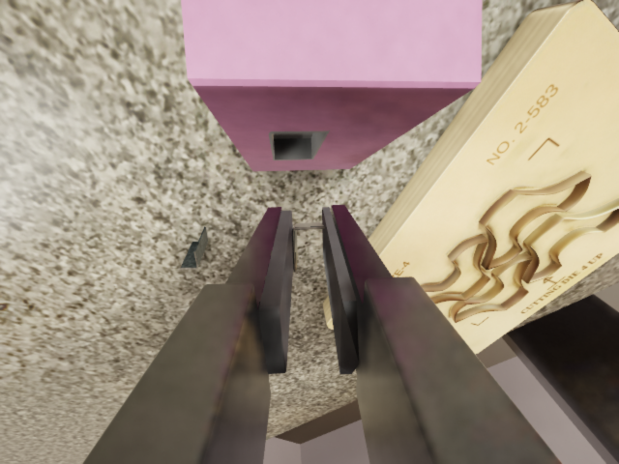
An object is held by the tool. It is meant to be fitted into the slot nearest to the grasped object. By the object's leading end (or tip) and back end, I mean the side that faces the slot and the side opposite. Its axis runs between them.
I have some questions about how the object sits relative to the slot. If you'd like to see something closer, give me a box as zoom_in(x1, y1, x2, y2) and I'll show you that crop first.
zoom_in(180, 90, 410, 320)
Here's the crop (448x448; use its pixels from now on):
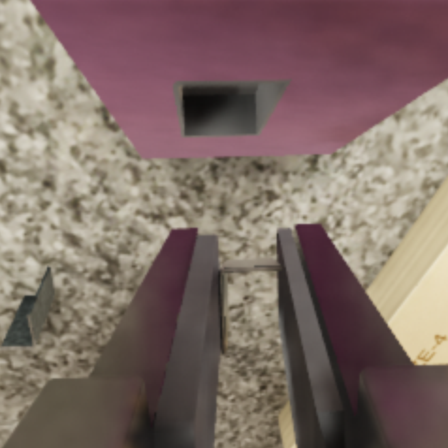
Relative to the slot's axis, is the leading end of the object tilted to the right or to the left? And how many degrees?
0.4° right
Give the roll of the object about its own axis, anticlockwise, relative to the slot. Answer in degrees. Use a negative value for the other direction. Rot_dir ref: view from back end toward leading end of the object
+4.4
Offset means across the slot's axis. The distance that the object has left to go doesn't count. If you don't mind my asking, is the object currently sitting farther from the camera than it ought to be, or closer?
farther
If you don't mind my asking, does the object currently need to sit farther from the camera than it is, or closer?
closer
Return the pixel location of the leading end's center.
[249, 262]
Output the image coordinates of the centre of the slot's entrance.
[225, 114]
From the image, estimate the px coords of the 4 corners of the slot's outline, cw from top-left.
[177, 84], [284, 83], [257, 134], [184, 135]
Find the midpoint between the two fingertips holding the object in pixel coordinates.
[248, 273]
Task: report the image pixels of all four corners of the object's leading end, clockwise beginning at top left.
[222, 259], [272, 258], [286, 265], [217, 268]
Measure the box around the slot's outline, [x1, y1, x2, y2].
[177, 83, 284, 135]
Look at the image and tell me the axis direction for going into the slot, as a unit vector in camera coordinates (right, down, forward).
[-0.04, -1.00, -0.08]
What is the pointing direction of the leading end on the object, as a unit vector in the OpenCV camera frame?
[-0.04, -1.00, -0.08]
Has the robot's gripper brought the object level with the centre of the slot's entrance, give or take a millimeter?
no
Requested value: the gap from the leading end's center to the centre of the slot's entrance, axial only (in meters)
0.0227
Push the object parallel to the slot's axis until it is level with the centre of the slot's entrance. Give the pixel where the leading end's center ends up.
[242, 118]
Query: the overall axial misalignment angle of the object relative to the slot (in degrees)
0.4
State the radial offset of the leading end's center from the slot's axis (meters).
0.0040
